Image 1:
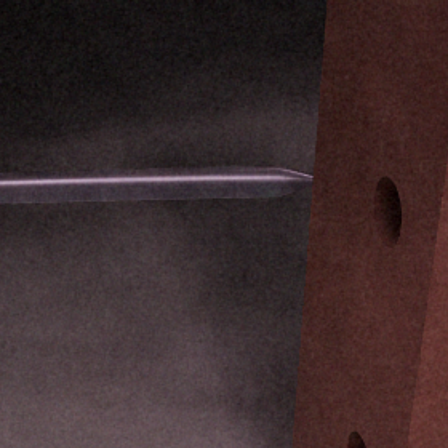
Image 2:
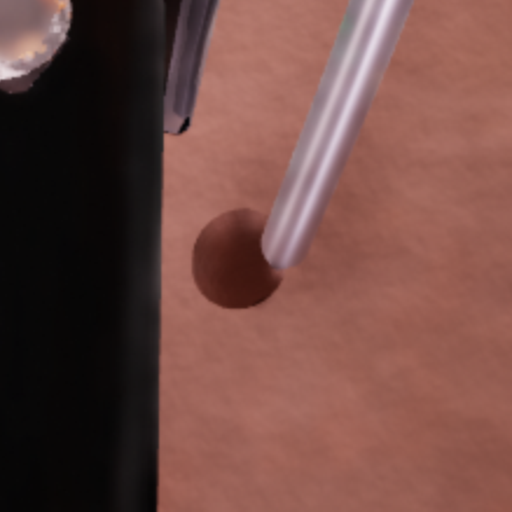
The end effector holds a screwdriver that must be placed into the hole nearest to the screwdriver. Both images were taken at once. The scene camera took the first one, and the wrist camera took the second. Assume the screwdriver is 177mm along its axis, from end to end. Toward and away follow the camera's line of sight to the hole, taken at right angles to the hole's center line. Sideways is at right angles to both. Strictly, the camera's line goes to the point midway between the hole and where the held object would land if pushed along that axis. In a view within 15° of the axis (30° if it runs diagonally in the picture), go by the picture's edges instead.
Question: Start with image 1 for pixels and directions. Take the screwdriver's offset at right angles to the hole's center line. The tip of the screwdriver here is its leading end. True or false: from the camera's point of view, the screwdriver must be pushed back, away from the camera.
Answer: False
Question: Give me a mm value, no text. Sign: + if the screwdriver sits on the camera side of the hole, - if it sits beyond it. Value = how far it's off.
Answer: -2.7
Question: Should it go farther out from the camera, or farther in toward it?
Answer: Farther in toward the camera, 2.7 mm.
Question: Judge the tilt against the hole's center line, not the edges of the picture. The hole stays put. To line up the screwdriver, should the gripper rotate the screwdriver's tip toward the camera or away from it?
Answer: Rotate the tip 16.5° away from the camera.
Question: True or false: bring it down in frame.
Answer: True
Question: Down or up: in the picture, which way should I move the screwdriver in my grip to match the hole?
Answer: down
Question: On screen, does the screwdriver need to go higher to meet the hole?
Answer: No
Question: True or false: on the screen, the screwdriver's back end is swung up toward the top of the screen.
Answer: True
